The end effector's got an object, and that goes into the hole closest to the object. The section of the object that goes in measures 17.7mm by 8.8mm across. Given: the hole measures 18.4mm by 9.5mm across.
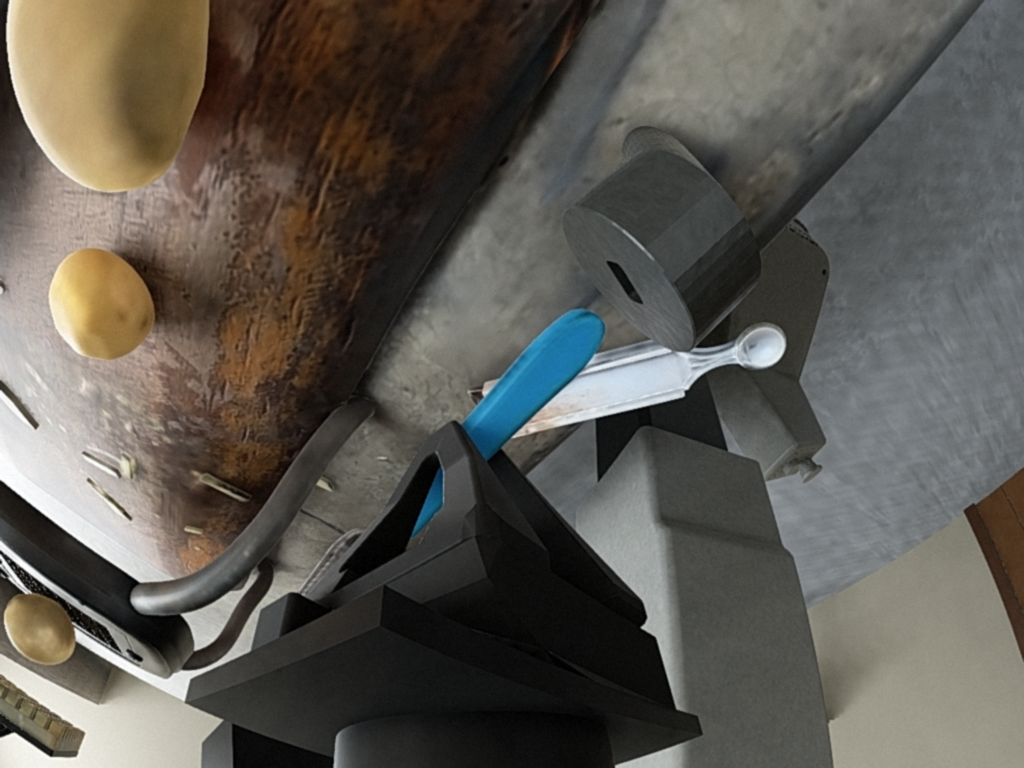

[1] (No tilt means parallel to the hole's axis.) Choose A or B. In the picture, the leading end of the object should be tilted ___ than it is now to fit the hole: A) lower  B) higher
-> A
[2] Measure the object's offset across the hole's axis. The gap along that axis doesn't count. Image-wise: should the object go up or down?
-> Up
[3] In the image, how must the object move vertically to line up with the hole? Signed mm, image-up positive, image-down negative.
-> +2 mm
